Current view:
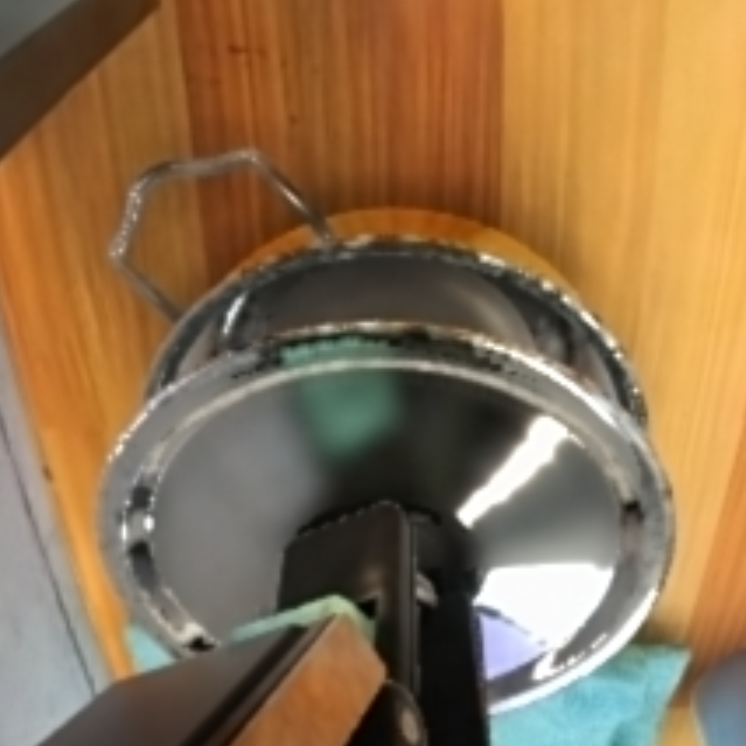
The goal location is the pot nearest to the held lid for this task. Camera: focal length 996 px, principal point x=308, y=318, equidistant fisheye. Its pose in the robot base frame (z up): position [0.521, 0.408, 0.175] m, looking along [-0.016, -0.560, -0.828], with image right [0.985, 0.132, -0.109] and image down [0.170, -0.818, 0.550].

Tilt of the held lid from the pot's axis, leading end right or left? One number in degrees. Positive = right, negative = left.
-1.2
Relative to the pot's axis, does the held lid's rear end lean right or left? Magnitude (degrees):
1.2° right
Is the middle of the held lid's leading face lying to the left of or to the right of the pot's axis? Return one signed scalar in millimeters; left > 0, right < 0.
0.4
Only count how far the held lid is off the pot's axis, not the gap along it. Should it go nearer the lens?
No
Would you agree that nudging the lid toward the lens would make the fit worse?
Yes
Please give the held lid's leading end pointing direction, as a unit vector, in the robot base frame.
[-0.02, 0.00, -1.00]
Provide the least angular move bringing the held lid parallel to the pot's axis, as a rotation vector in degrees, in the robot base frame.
[0, -1, 0]
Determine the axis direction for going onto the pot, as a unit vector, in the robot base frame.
[0.00, 0.00, -1.00]
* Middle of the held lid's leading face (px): x=384, y=555
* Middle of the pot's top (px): x=392, y=467
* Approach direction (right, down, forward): [0.11, -0.55, 0.83]
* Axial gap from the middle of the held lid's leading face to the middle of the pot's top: 25.6 mm
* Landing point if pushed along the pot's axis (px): x=391, y=457
